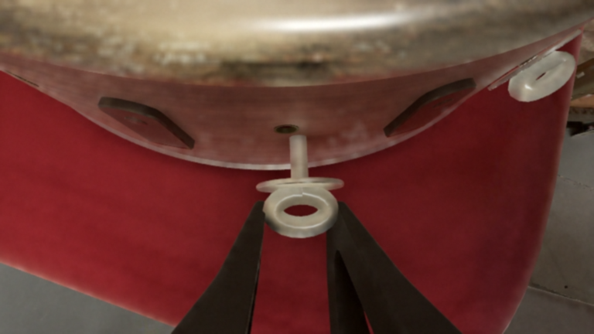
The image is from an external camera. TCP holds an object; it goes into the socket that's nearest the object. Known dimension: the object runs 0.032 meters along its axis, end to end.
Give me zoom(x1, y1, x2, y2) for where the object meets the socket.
zoom(220, 100, 350, 230)
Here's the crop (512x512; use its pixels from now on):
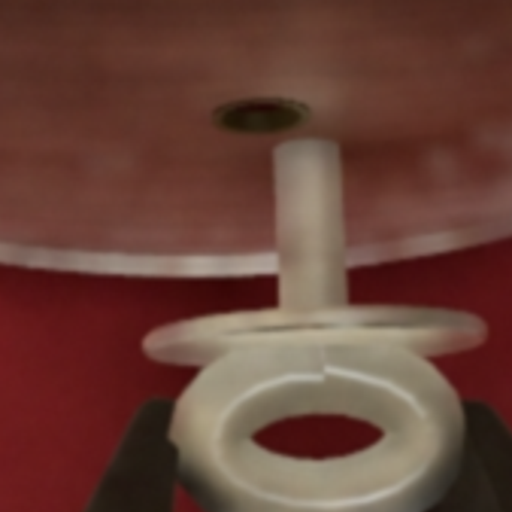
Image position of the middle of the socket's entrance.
(260, 119)
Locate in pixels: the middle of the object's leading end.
(307, 149)
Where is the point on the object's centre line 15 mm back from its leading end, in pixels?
(314, 329)
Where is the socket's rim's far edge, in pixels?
(262, 132)
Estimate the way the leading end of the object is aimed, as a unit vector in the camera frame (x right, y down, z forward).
[-0.04, -0.98, 0.19]
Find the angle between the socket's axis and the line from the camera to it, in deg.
71
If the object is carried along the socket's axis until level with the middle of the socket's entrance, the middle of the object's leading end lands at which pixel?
(306, 133)
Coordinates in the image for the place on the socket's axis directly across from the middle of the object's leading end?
(261, 136)
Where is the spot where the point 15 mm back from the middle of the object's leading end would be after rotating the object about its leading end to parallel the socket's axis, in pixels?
(318, 329)
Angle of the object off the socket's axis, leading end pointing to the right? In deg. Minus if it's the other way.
1
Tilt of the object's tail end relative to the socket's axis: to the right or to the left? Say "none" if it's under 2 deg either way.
none
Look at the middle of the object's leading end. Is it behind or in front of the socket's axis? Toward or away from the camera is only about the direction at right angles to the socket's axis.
behind
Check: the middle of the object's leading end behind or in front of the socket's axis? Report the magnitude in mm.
4.2 mm behind
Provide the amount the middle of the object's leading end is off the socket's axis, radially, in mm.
5.5
